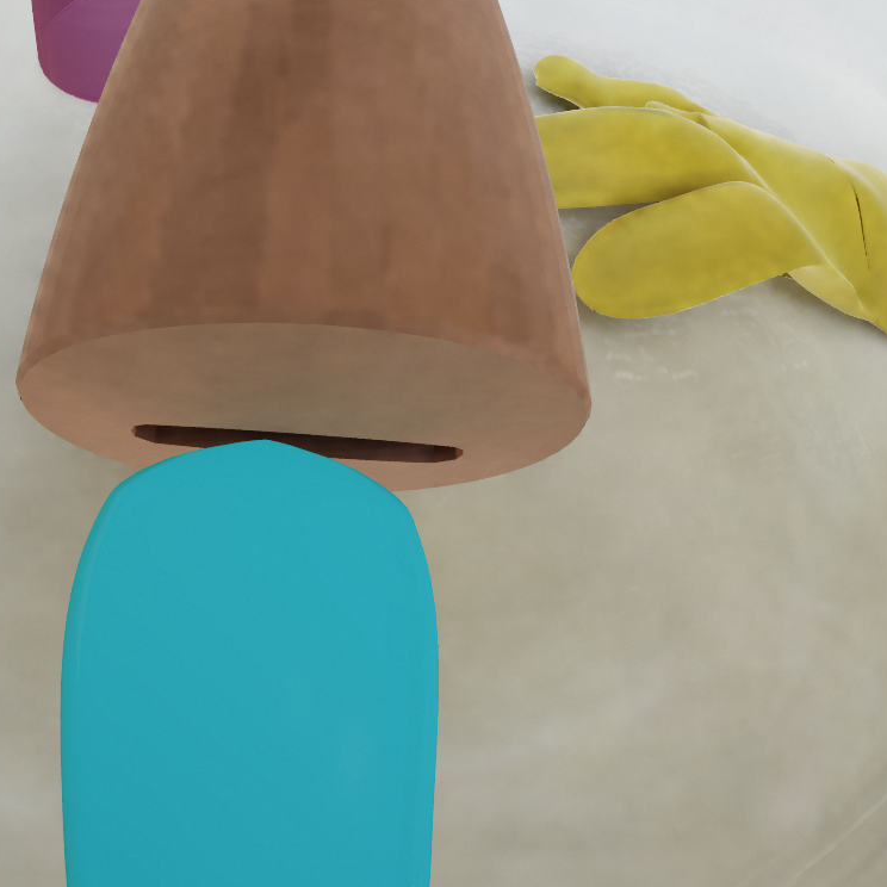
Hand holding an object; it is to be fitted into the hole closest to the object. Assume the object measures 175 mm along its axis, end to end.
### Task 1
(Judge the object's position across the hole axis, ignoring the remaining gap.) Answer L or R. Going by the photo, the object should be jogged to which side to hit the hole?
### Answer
R

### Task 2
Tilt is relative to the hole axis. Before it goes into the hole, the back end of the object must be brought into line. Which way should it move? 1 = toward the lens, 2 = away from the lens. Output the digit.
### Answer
2

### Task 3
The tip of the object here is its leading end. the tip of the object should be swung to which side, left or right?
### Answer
right
